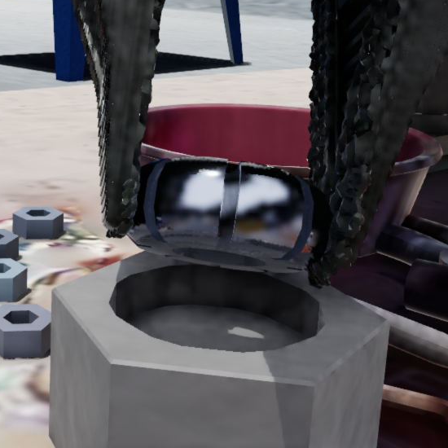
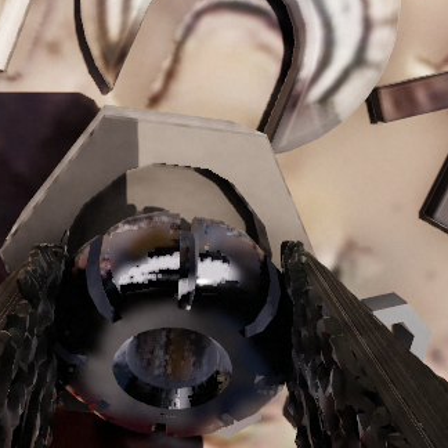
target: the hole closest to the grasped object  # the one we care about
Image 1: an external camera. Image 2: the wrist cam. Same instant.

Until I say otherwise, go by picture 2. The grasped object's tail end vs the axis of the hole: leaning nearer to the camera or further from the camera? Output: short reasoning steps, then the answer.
Leading end at (173, 288)
10 mm back along its center line: (172, 338)
If it were straight, that would be at (180, 312)
The difference has a component of 24.3 px further from the camera
At about 6.31 px/mm, that's 24.3 / 6.31 = 3.9 mm
Its tail end leans asin(3.9 / 10) = 23° that way, so its leading end points nearer to the camera
=> further
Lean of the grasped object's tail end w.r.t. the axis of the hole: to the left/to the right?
left
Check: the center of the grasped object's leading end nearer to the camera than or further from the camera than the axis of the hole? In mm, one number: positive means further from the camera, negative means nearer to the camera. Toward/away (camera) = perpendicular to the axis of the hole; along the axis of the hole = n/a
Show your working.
Picture 2: leading end at (173, 288), hole at (168, 269)
Picture 1: leading end at (218, 257), hole at (215, 302)
Let g be the gap along the axis, d the offset away from picture 2's camera, and s the offset to the right in picture 2
s ≈ -0.1 mm
In picture 2 it looks 3.2 mm out along the axis: 0.34 g + 0.94 d = 3.2
In picture 1 it looks 8.6 mm out along the axis: 0.92 g + 0.35 d - 0.16 s = 8.6
Solving: g = 9.3 mm, d = 0.0 mm
=> 0.0
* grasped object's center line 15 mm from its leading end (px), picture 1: (228, 181)
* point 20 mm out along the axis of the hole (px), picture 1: (221, 203)
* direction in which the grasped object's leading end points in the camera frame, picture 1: [-0.16, 0.96, -0.25]
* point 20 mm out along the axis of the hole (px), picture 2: (182, 314)
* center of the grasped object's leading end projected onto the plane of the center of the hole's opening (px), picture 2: (167, 270)
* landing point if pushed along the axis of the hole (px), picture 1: (215, 302)
